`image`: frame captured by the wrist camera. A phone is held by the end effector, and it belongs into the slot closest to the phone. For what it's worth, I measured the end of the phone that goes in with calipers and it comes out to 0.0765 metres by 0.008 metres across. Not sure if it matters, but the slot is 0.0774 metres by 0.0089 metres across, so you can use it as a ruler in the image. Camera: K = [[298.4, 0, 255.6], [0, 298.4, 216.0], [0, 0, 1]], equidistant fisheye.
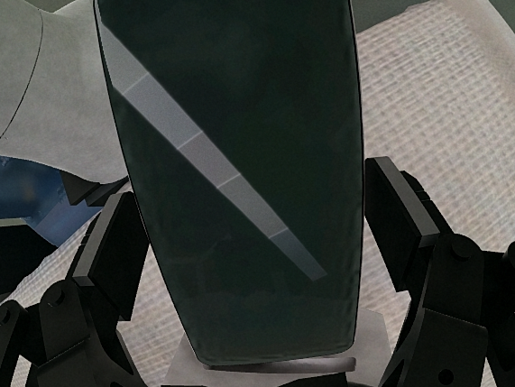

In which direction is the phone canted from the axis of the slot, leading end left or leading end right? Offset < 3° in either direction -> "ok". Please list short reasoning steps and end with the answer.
Leading end at (275, 357)
50 mm back along its center line: (263, 279)
If it were straight, that would be at (261, 280)
The difference has a component of 2.0 px right
At about 2.63 px/mm, that's 2.0 / 2.63 = 0.8 mm
Its back end leans asin(0.8 / 50) = 1° that way, so its leading end points left
=> ok
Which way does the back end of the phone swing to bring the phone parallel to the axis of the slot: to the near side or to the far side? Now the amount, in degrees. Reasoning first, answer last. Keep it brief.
If it were straight, the phone would be seen about 37° from end-on
It's seen about 37° from end-on
Its back end leans 37 - 37 = 0°
=> 0°
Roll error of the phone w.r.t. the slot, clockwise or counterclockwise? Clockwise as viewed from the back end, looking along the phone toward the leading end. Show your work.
Across its leading end, its midline runs from (207, 362) to (345, 347)
Matched to the slot, that would run from (209, 354) to (346, 356)
So it's rolled about 9° counterclockwise
=> counterclockwise
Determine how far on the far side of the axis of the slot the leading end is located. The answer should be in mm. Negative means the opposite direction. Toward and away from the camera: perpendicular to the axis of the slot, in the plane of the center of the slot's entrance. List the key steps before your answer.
Leading end at (275, 357), slot at (277, 366)
Gap along the axis ≈ 3.6 mm
Pushed straight in, it lands at (276, 361)
Its miss has a component of 4.6 px to the far side
Scale that way ≈ 1.59 px/mm
Offset = 4.6 / 1.59 = 2.9 mm
=> 2.9
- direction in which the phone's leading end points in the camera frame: [0.14, 0.89, 0.44]
